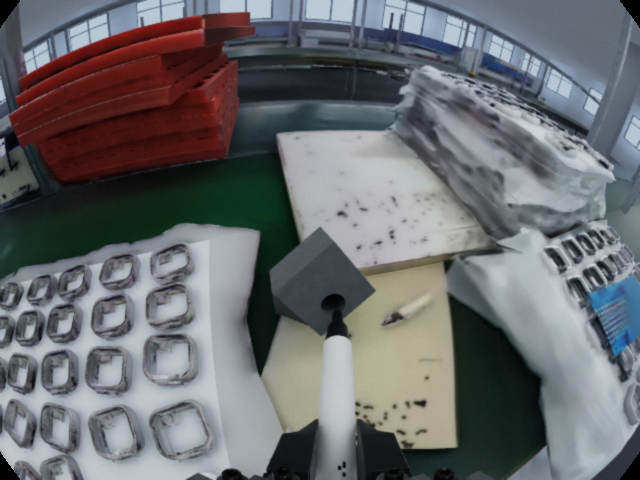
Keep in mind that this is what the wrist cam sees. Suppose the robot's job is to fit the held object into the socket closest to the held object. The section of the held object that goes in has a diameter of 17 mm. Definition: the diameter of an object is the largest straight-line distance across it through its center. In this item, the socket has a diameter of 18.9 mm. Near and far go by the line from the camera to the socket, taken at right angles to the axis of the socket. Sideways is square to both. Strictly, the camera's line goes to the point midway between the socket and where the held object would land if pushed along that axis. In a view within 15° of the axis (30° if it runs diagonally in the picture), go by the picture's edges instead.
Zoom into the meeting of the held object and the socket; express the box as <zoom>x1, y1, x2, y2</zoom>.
<zoom>310, 240, 430, 360</zoom>
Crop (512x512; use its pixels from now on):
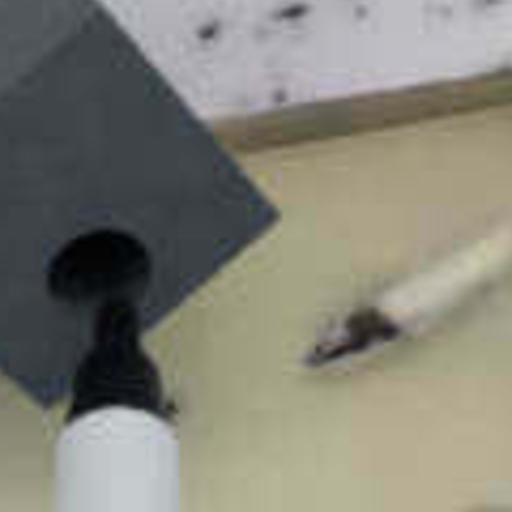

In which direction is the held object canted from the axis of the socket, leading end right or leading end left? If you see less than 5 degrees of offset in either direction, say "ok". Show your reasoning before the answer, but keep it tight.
Leading end at (116, 299)
30 mm back along its center line: (117, 433)
If it were straight, that would be at (174, 405)
The difference has a component of 64.5 px left
At about 7.02 px/mm, that's 64.5 / 7.02 = 9.2 mm
Its back end leans asin(9.2 / 30) = 18° that way, so its leading end points right
=> Right

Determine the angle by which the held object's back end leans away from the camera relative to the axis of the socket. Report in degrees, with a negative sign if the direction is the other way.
2
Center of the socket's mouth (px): (99, 277)
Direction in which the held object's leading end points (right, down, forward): [0.05, -0.43, 0.90]
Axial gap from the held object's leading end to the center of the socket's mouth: 10.9 mm
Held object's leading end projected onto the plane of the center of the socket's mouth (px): (99, 267)
